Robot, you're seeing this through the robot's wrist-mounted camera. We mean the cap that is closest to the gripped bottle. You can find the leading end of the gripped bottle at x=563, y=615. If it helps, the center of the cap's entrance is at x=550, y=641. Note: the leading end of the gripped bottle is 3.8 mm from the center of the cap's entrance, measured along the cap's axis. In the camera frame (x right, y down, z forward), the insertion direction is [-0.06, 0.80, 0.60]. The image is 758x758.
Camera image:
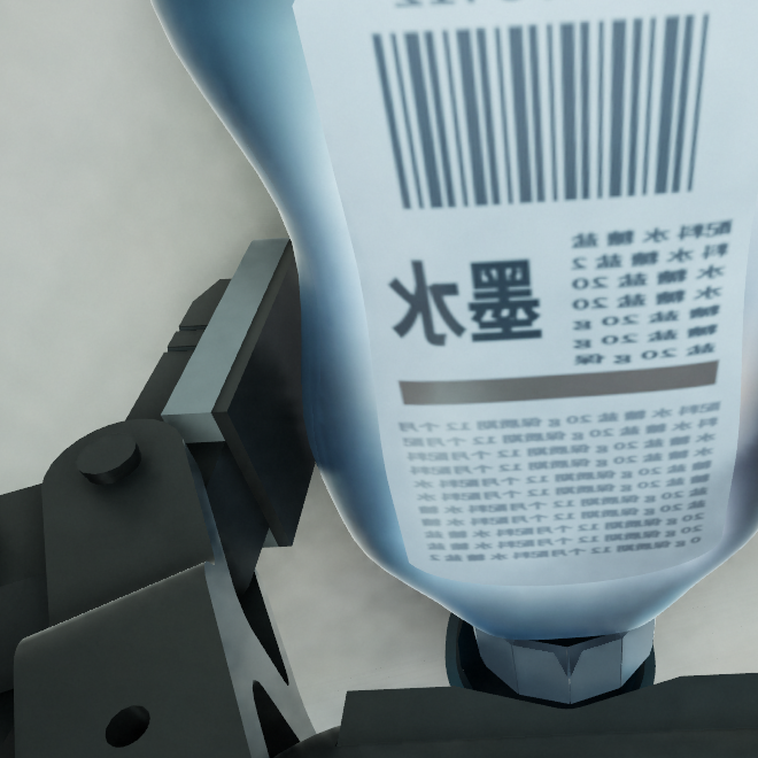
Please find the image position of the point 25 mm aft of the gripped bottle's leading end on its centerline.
x=560, y=530

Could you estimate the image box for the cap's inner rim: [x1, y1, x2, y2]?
[458, 572, 641, 725]

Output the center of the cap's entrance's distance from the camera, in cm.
14.4 cm

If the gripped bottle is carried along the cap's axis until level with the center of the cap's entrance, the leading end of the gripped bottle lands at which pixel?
x=562, y=628

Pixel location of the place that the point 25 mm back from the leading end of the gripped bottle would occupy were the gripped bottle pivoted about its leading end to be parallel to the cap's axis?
x=575, y=520

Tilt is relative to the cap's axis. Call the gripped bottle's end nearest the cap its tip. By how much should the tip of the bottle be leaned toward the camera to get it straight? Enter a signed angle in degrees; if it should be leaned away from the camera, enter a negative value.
6°

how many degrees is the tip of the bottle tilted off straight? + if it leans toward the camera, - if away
-6°

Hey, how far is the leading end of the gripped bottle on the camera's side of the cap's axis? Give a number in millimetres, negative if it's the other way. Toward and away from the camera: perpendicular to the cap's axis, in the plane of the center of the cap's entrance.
-3.5

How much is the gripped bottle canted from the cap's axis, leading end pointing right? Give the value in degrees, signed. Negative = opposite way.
5

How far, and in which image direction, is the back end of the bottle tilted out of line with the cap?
5° to the left

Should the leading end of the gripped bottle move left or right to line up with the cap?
Left

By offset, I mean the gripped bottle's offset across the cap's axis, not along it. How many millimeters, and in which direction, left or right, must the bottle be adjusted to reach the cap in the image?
2.0 mm, left
